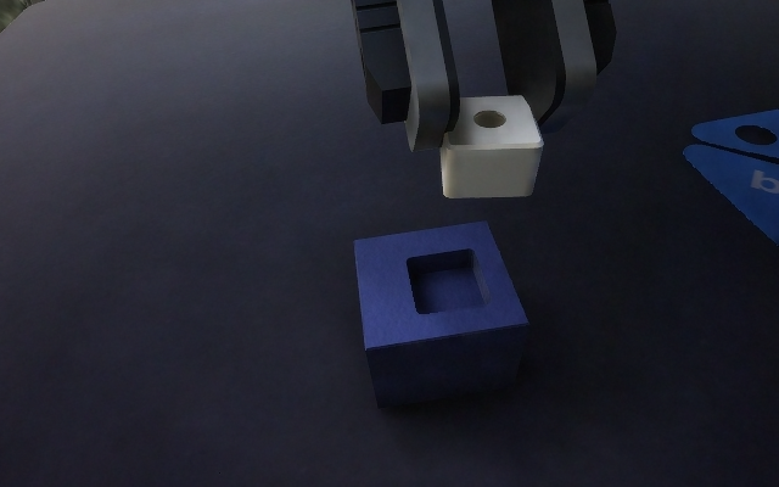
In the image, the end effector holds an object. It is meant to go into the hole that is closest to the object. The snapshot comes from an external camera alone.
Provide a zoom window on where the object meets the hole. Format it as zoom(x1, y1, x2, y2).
zoom(360, 110, 650, 400)
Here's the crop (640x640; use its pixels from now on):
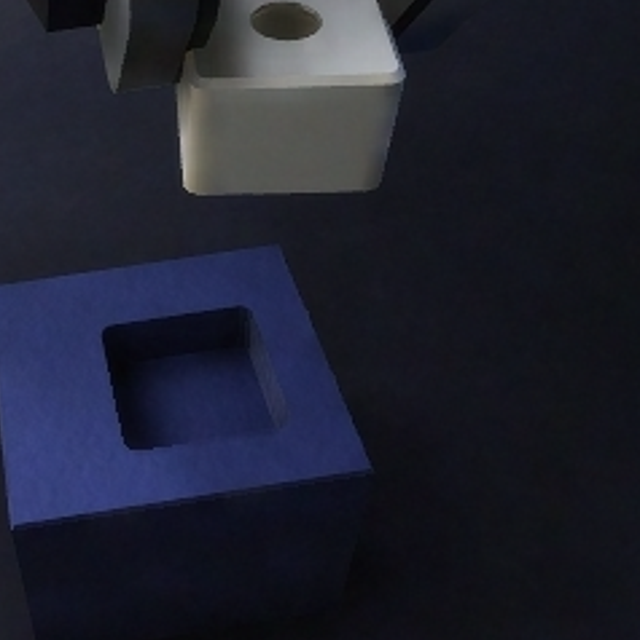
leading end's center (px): [271, 136]
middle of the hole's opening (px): [191, 374]
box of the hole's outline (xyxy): [98, 304, 294, 452]
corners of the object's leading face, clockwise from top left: [175, 85], [349, 79], [382, 195], [184, 200]
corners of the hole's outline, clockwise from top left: [98, 326], [249, 304], [294, 426], [125, 452]
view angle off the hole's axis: 38.9°
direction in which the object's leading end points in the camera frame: [0.06, 0.67, 0.74]
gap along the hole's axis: 27 mm
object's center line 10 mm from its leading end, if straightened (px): [280, 40]
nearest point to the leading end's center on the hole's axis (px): [197, 177]
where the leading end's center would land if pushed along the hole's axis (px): [252, 334]

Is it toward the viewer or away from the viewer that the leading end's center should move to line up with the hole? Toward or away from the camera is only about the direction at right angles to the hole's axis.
toward

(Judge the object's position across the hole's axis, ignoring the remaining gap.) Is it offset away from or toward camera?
Away

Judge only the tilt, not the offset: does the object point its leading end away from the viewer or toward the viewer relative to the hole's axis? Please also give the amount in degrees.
0.9° away

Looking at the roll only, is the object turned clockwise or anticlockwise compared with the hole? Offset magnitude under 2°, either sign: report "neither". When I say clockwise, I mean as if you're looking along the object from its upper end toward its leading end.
clockwise

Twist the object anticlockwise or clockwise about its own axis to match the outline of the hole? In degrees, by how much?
9.4° anticlockwise
